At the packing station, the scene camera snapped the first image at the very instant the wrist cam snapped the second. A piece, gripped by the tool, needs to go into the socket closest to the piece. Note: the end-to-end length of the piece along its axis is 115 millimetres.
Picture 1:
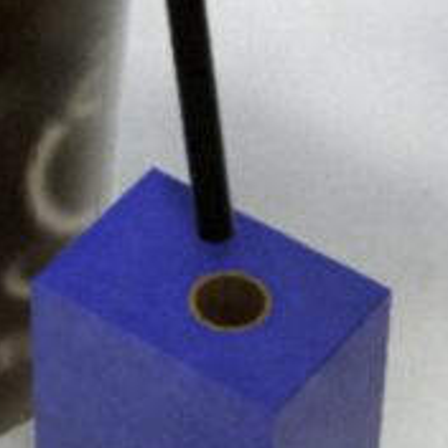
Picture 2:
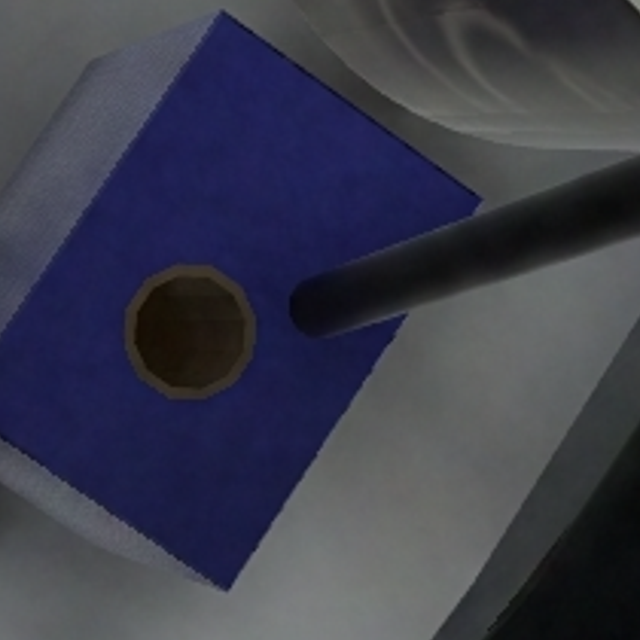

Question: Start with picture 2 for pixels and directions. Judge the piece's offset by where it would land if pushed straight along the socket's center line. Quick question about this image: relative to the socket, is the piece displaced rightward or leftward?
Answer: It's displaced rightward.
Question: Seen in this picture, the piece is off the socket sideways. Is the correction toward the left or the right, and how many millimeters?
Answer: Toward the left, 8 mm
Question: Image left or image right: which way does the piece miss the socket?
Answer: Image right
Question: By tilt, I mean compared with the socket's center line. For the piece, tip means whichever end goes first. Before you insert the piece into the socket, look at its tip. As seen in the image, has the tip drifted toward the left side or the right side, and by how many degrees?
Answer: The left side, 5 degrees
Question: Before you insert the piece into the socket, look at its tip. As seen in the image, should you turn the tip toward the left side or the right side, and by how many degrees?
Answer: The right side, 5 degrees
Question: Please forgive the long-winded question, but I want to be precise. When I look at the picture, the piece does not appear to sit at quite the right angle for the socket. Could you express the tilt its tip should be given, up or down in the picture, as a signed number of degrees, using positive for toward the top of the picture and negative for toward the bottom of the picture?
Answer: +7°
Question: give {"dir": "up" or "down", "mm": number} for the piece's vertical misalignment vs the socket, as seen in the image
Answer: {"dir": "up", "mm": 2}
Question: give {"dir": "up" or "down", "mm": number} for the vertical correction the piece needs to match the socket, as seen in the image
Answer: {"dir": "down", "mm": 2}
